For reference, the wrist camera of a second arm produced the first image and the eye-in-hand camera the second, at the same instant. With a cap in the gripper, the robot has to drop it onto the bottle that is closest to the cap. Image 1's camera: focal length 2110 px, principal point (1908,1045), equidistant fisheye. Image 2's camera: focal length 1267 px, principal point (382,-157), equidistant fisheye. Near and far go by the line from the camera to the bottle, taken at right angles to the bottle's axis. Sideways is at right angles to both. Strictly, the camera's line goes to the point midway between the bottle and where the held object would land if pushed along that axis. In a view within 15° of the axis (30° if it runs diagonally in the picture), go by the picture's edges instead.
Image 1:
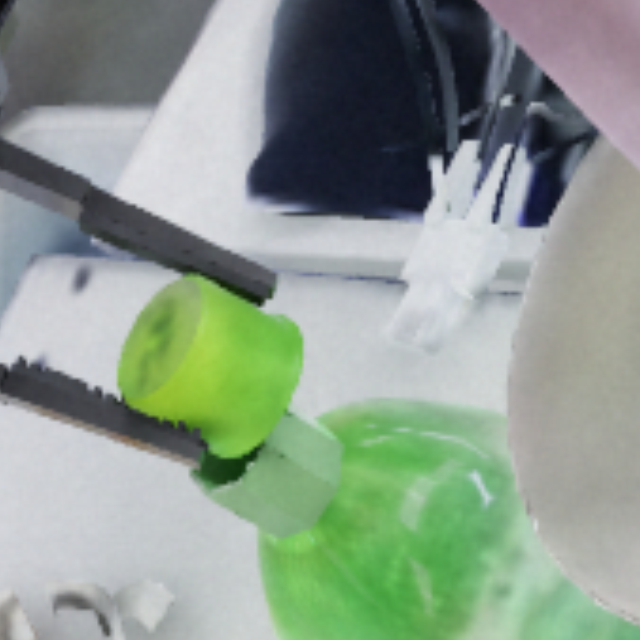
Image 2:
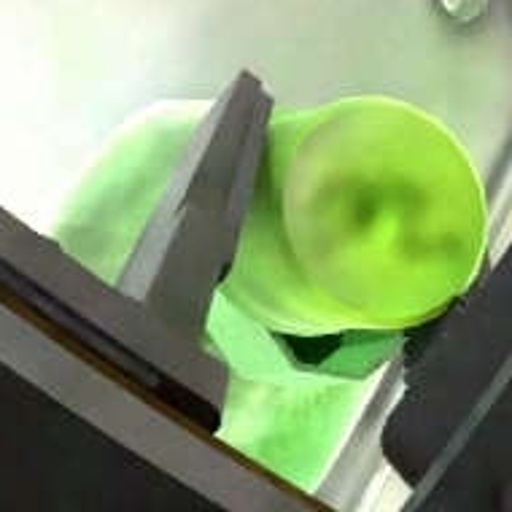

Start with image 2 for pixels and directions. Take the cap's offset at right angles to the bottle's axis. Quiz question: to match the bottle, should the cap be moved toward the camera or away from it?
Away from it
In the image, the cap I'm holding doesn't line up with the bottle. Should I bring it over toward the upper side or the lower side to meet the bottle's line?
lower
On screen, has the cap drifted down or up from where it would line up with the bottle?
Up
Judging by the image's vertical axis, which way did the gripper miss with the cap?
Up
